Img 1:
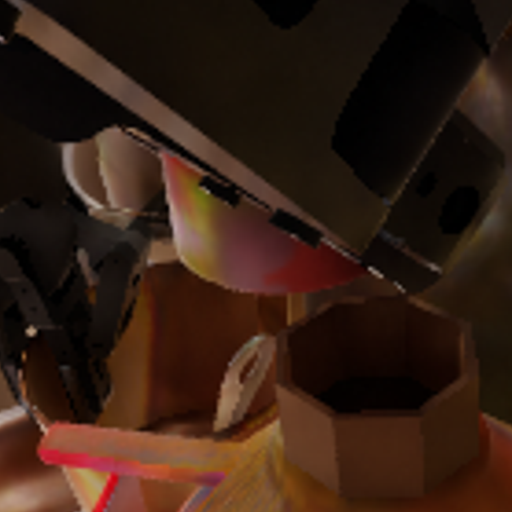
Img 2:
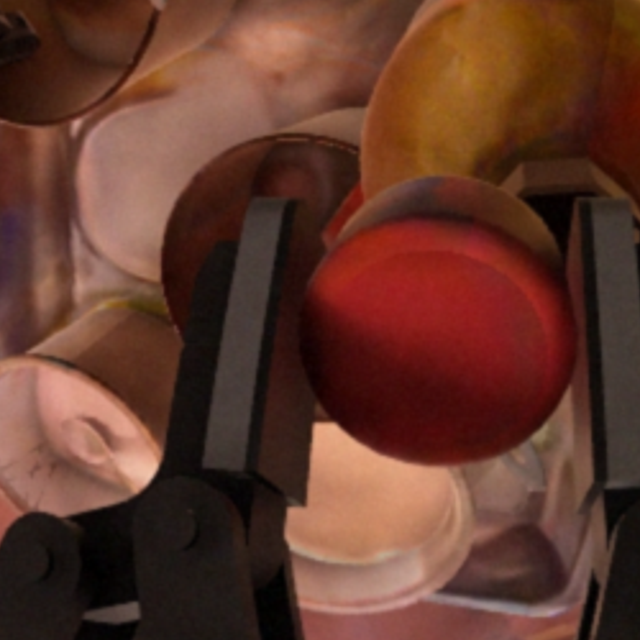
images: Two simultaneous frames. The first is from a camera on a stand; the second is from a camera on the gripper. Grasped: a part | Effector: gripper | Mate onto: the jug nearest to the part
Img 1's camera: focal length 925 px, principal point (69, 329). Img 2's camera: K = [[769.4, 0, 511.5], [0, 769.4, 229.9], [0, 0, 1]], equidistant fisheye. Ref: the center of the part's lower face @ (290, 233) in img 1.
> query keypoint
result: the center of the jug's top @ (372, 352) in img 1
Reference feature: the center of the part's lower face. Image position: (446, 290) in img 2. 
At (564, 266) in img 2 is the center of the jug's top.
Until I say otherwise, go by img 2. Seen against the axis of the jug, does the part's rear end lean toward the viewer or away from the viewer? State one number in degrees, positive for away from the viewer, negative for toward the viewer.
-1.9
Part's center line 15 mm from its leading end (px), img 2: (439, 333)
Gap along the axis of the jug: 13.0 mm
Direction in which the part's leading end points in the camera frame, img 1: [0.20, 0.79, 0.58]
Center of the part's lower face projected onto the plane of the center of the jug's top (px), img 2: (453, 258)
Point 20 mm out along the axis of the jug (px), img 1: (365, 240)
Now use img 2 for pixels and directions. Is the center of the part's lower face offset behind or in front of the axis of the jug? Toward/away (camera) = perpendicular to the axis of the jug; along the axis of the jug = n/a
In front
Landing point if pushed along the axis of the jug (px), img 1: (298, 298)
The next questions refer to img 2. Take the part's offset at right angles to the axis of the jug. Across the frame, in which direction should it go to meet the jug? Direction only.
right
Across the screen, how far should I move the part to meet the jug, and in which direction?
18.4 mm to the right
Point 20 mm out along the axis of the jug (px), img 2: (573, 319)
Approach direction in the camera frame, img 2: [0.00, -0.33, 0.94]
